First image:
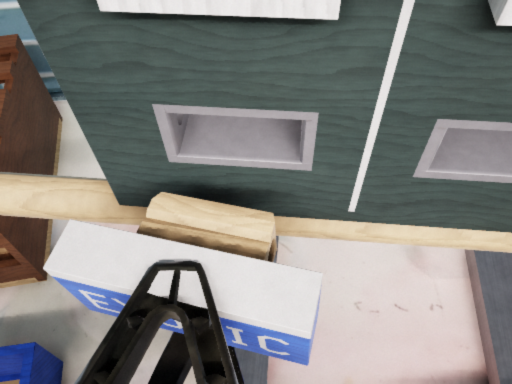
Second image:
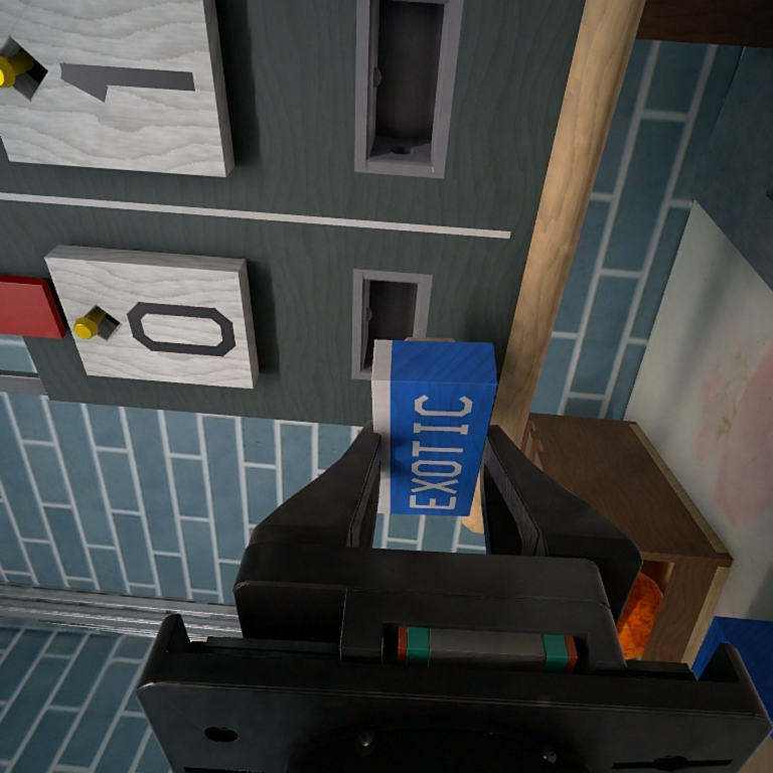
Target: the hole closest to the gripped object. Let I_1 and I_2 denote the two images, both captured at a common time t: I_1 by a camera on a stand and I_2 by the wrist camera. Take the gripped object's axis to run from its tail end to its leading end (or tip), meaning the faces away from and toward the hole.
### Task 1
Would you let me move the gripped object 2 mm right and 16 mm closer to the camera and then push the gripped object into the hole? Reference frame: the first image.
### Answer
No. Swing the gripped object's tail end 9 degrees right and 3 degrees closer to the camera, pivoting on its leading end. Roll it 3 degrees clockwise, as seen from its tail end. Then make that move, and push it straight in.
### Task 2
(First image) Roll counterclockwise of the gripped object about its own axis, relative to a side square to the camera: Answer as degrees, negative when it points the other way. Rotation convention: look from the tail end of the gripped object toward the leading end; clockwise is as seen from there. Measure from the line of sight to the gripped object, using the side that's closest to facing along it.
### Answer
18
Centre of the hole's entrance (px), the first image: (237,139)
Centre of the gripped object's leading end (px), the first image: (219,213)
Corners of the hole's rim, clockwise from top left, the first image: (167,113), (304,121), (300,162), (178,155)
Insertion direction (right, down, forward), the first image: [0.10, -0.82, 0.56]
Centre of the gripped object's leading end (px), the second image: (427,374)
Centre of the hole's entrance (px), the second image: (389,330)
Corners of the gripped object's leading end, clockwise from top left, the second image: (405,335), (454,336), (446,408), (403,407)
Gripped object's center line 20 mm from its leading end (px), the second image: (427,418)
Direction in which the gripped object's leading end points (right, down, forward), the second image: [0.04, -0.76, 0.65]
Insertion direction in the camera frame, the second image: [0.07, -0.64, 0.76]
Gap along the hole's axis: 19 mm
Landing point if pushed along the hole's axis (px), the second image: (428,343)
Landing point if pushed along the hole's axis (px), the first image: (227,167)
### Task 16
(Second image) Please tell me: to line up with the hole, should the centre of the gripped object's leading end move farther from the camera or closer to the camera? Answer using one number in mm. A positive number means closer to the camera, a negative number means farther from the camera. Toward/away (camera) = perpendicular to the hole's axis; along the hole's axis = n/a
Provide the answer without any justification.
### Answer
5
